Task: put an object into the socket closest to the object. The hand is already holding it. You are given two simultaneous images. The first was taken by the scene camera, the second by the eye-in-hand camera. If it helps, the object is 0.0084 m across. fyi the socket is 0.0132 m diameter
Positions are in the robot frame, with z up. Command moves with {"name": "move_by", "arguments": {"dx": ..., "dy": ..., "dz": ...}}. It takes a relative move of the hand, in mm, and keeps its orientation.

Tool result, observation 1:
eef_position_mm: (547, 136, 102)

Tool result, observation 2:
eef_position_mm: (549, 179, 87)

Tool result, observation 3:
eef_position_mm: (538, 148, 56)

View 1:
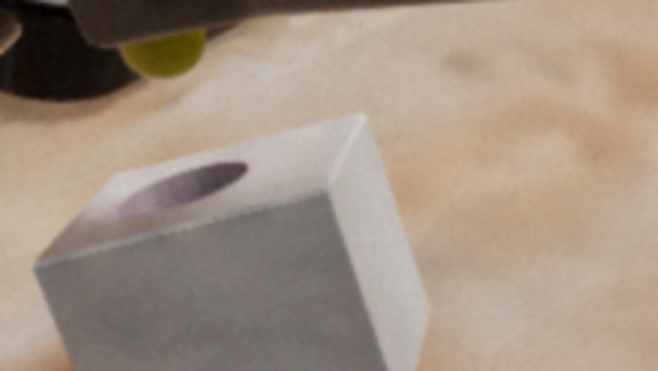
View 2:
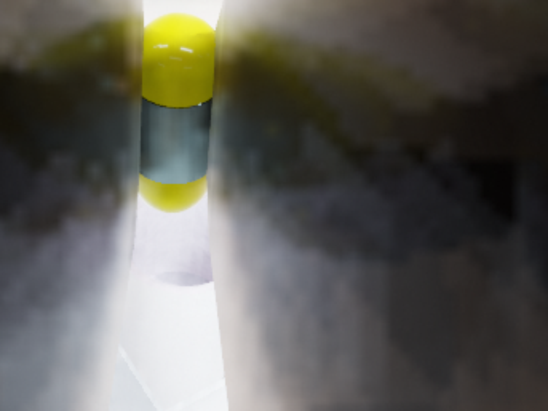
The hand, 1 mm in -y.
{"name": "move_by", "arguments": {"dx": 0, "dy": -1, "dz": 0}}
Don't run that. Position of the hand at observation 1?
(547, 136, 102)
